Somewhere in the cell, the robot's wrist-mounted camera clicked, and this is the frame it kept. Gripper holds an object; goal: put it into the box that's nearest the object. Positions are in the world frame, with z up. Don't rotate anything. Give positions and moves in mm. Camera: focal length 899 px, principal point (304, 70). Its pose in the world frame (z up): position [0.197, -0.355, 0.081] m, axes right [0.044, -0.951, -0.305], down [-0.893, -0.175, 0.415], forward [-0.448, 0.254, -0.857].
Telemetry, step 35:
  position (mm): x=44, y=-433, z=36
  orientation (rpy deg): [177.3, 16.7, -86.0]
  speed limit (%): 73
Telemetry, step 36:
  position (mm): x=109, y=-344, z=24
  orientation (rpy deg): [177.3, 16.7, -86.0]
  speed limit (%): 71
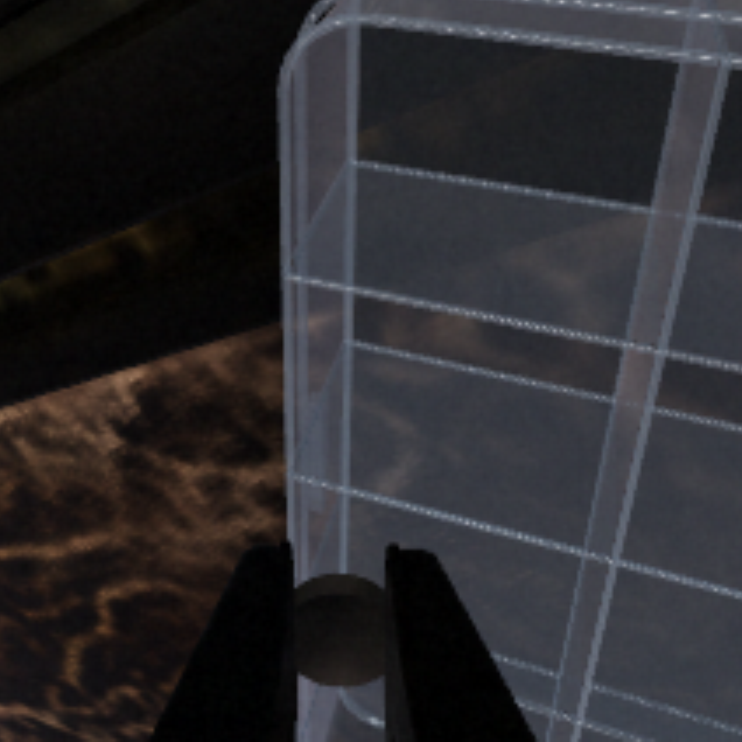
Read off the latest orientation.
[177.3, 16.7, -86.0]

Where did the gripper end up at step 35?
x=44, y=-433, z=36

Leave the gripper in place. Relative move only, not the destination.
x=0, y=0, z=0
